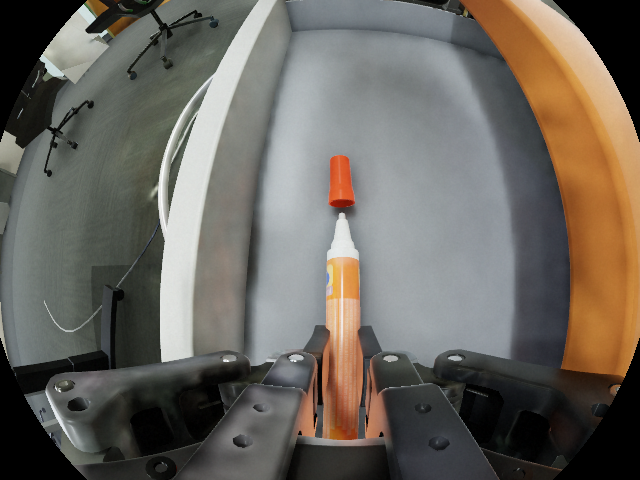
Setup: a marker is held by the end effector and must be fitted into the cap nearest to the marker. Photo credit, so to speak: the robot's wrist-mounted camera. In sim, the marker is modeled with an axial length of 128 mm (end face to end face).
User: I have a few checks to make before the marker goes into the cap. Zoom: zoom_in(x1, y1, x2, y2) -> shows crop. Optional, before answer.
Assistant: zoom_in(280, 170, 380, 270)
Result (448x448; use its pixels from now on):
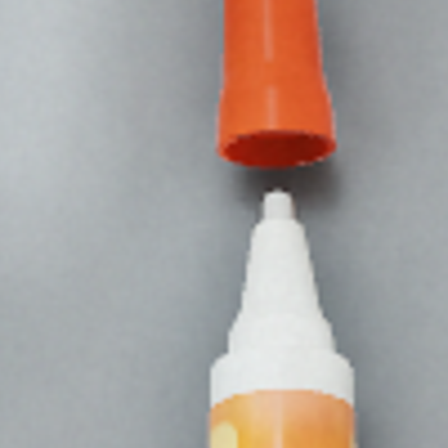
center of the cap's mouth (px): (276, 149)
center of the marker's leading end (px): (278, 195)
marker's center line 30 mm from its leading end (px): (281, 426)
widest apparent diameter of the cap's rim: 106 px
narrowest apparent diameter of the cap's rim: 34 px
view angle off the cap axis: 71°
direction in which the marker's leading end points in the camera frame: [0.03, -0.90, 0.44]
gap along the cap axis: 4 mm
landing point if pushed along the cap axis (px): (276, 161)
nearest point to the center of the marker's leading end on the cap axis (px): (278, 185)
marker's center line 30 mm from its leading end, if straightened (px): (286, 440)
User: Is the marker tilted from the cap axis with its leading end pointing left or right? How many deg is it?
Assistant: right, 1°
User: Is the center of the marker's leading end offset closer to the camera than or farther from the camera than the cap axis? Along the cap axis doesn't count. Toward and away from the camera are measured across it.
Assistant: farther
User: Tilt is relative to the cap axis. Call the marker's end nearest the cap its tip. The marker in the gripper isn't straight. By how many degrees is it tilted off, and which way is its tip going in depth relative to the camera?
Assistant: 16°, tip away from the camera
